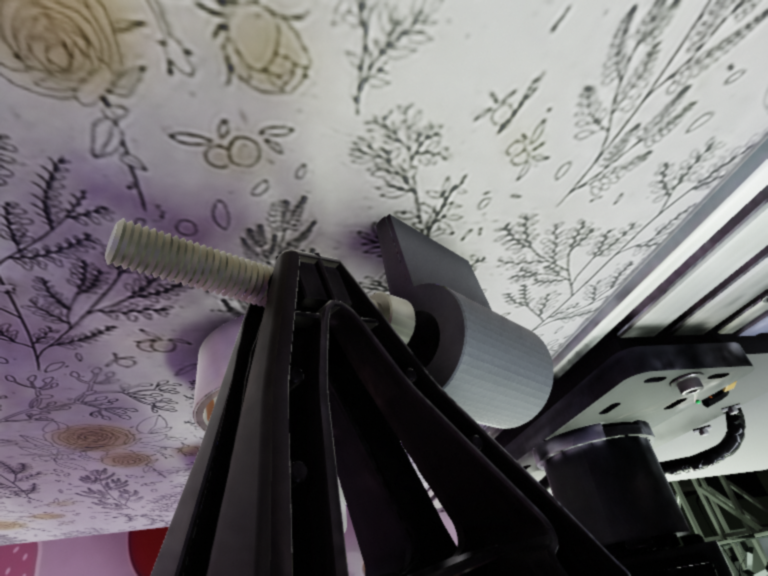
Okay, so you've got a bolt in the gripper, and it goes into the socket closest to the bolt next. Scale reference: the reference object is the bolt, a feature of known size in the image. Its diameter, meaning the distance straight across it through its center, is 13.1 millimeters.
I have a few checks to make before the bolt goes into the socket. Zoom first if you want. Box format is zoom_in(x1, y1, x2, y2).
zoom_in(230, 160, 570, 500)
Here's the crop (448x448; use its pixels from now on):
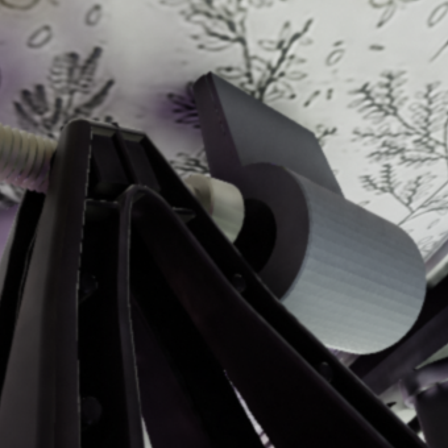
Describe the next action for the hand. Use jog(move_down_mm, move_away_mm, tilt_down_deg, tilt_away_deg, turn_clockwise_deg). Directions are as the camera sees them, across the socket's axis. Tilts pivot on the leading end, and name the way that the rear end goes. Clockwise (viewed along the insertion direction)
jog(2.1, -2.4, -4, -4, 0)
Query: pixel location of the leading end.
(222, 219)
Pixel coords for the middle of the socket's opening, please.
(243, 239)
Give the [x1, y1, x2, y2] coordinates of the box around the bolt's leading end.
[199, 184, 247, 254]
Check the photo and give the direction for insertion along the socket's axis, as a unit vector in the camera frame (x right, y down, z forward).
[0.71, 0.32, 0.63]
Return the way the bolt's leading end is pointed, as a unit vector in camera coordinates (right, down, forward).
[0.77, 0.27, 0.58]
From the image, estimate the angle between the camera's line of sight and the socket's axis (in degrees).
45°
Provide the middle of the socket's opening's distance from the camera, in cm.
11.5 cm
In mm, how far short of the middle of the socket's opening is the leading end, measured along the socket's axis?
4.4 mm
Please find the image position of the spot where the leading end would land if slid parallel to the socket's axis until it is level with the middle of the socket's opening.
(238, 225)
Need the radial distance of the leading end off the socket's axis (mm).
3.2 mm
